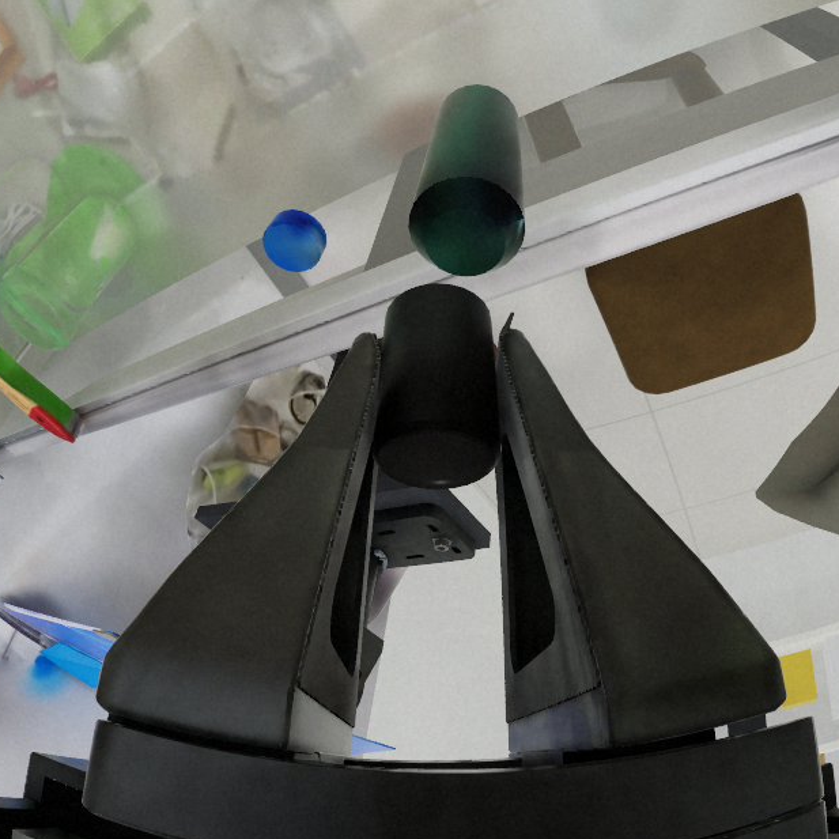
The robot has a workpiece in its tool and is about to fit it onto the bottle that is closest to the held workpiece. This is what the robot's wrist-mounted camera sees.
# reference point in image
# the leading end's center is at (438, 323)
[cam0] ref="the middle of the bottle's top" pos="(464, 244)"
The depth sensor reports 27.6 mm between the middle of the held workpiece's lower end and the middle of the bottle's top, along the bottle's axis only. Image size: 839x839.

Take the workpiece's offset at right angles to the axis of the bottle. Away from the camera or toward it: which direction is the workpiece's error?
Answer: Away from the camera.

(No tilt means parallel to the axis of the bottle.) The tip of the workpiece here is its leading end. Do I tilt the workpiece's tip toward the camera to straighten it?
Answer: No.

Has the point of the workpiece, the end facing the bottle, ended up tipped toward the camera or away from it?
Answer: Toward the camera

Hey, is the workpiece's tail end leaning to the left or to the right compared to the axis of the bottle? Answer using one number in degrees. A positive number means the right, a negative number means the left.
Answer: 6

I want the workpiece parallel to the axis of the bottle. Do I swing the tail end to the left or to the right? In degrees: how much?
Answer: Left, 6°

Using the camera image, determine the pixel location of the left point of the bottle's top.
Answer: (421, 238)

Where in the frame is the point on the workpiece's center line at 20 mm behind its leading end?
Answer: (437, 405)

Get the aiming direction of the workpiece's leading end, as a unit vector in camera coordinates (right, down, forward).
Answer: [0.03, -0.68, 0.73]

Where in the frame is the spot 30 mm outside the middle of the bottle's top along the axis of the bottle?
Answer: (454, 331)

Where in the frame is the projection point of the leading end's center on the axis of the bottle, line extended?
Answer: (455, 322)

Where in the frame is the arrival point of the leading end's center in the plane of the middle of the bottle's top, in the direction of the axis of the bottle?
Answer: (450, 244)

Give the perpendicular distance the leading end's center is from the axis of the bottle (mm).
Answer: 3.4 mm
